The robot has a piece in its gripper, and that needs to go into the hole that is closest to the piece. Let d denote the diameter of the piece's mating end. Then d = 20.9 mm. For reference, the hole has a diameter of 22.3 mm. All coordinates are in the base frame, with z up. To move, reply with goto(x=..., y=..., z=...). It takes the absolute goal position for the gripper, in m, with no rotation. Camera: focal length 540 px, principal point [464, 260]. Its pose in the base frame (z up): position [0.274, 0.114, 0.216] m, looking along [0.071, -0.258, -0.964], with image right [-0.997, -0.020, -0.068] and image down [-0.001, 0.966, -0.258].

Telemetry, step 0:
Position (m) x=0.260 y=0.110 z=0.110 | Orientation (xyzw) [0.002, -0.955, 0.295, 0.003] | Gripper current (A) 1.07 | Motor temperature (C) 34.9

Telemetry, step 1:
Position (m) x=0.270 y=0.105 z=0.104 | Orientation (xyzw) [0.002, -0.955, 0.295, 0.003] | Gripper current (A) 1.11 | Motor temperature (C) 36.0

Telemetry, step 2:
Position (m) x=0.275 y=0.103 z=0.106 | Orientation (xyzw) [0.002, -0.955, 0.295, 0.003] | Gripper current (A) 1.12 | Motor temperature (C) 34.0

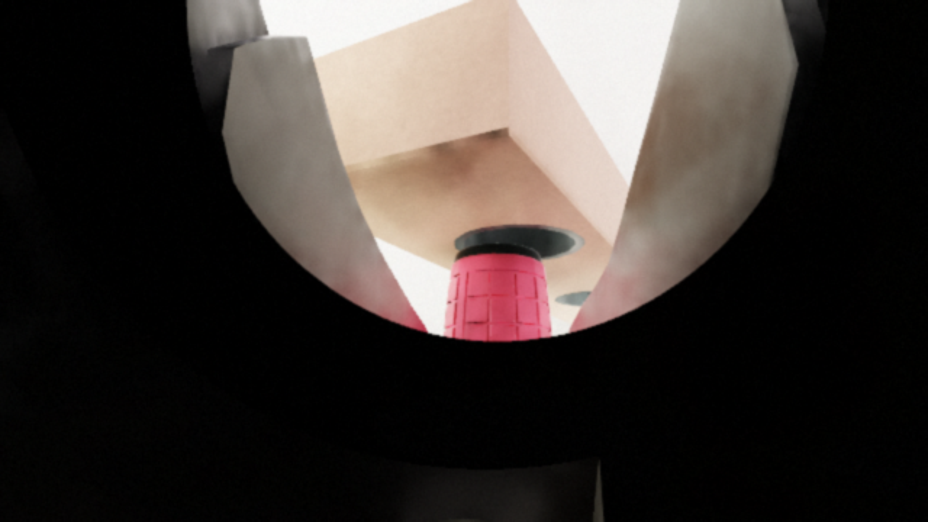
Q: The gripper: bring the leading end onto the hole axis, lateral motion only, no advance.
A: goto(x=0.271, y=0.103, z=0.109)

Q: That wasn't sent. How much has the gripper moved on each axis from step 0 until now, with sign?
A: x=0.015 y=-0.007 z=-0.004
